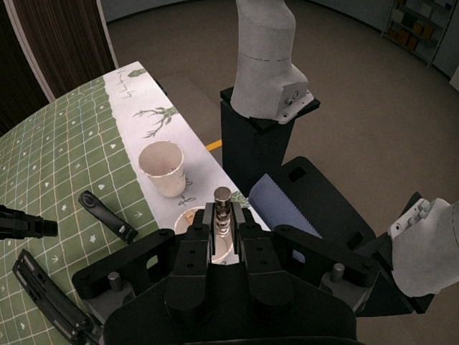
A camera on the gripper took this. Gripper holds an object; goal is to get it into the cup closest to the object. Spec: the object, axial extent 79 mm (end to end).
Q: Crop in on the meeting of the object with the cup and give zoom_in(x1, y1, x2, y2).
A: zoom_in(150, 185, 310, 345)
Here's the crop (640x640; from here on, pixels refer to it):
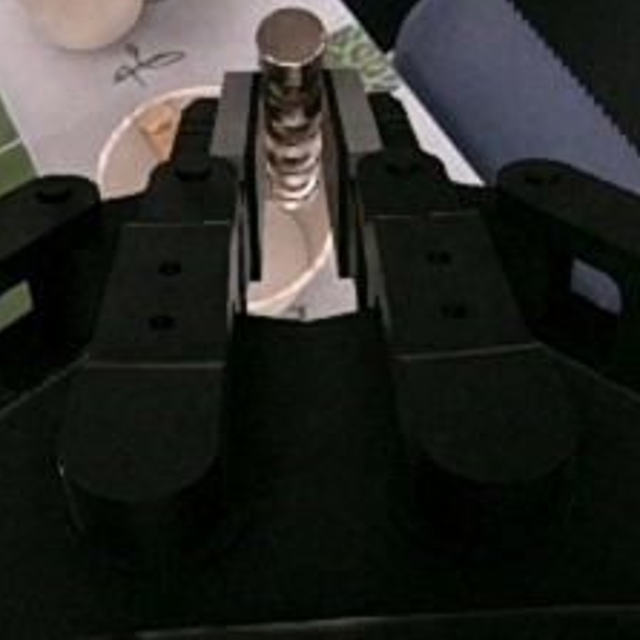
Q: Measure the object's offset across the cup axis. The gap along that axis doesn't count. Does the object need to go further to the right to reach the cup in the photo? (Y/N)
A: N
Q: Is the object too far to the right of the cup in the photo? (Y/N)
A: Y
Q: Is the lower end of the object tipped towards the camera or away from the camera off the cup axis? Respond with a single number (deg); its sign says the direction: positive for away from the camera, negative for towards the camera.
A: -1
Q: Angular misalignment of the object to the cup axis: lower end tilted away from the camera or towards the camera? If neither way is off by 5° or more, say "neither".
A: neither
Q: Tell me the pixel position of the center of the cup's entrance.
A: (213,196)
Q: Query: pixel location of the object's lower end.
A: (293,199)
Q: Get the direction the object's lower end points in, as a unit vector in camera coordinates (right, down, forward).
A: [-0.02, 0.59, 0.81]
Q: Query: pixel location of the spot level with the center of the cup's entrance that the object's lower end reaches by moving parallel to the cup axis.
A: (297,252)
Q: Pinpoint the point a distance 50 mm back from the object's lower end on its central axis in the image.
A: (292,112)
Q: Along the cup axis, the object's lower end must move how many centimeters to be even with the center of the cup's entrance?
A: Can't tell exactly at this size: about 2.70 to 5.50 cm. A closer look would help.
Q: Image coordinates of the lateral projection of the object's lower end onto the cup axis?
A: (191,132)
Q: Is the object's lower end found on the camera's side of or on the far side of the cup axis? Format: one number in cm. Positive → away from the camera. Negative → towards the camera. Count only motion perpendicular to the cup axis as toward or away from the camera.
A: -2.32
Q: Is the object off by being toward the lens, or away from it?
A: Toward the lens, 23.2 mm.
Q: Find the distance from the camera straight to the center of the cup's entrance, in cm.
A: 26.7 cm
